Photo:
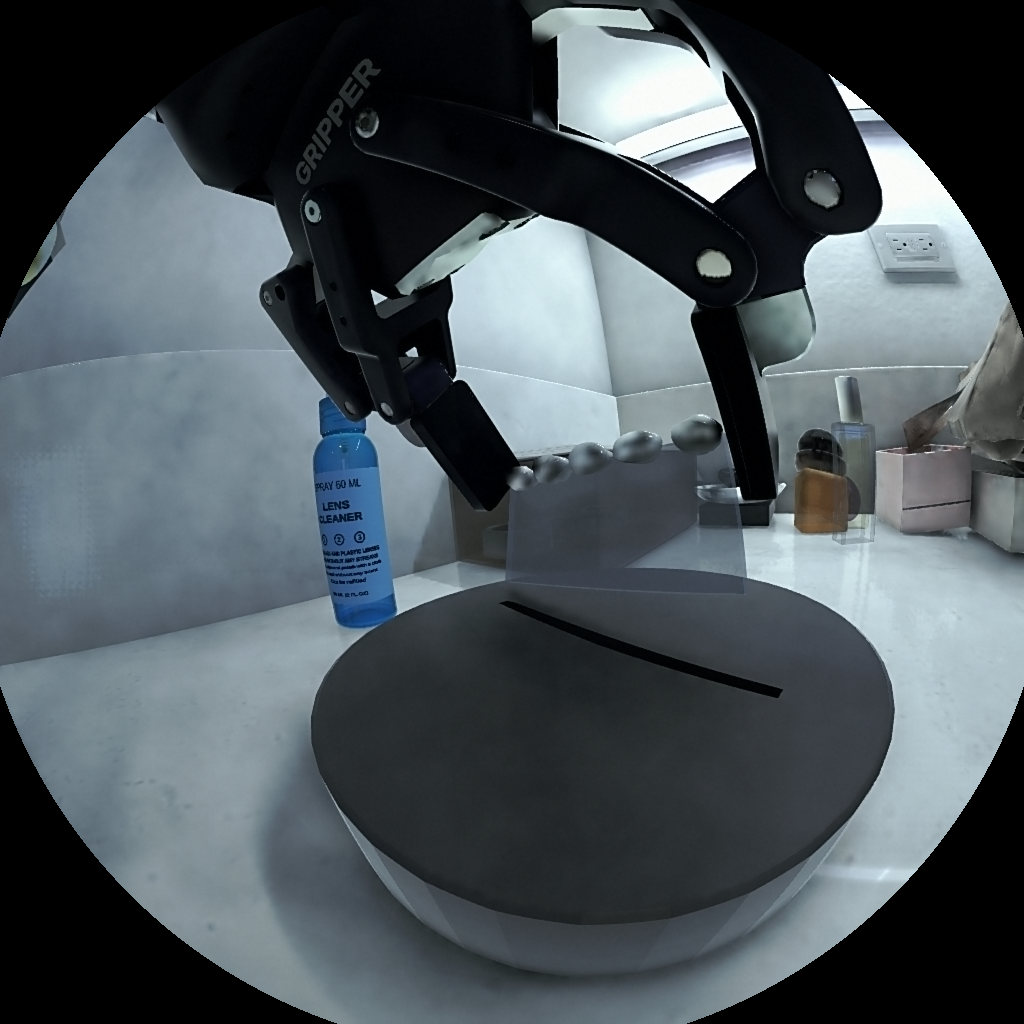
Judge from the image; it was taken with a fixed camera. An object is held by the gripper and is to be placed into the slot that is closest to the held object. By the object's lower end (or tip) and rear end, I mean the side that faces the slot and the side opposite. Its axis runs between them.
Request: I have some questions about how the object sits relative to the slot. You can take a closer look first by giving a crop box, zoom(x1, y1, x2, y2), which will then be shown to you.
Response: zoom(430, 280, 940, 790)
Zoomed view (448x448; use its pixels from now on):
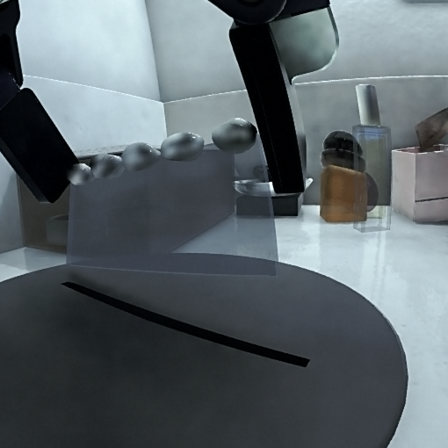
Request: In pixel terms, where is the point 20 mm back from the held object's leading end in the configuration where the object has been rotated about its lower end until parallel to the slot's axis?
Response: (142, 200)
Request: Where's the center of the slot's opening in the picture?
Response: (152, 316)
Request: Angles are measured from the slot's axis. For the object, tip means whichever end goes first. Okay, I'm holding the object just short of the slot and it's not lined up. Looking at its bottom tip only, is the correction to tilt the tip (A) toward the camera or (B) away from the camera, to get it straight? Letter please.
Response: B
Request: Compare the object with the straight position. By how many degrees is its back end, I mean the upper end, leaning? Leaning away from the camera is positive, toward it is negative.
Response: +11°
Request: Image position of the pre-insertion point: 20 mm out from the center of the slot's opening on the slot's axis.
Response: (150, 236)
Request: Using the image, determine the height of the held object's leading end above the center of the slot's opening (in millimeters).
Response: 6.6
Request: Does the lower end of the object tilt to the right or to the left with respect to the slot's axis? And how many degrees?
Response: 0 deg
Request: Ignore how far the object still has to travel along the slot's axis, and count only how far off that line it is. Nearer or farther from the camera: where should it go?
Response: nearer
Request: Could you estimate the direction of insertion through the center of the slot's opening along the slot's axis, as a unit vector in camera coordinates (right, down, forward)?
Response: [0.09, 0.99, 0.10]
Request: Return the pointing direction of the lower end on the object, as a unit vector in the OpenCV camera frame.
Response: [0.05, 1.00, -0.08]
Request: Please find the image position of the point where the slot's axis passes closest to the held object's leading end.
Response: (152, 291)
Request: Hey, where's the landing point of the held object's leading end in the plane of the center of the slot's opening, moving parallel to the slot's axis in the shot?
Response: (146, 294)
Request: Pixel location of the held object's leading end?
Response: (145, 272)
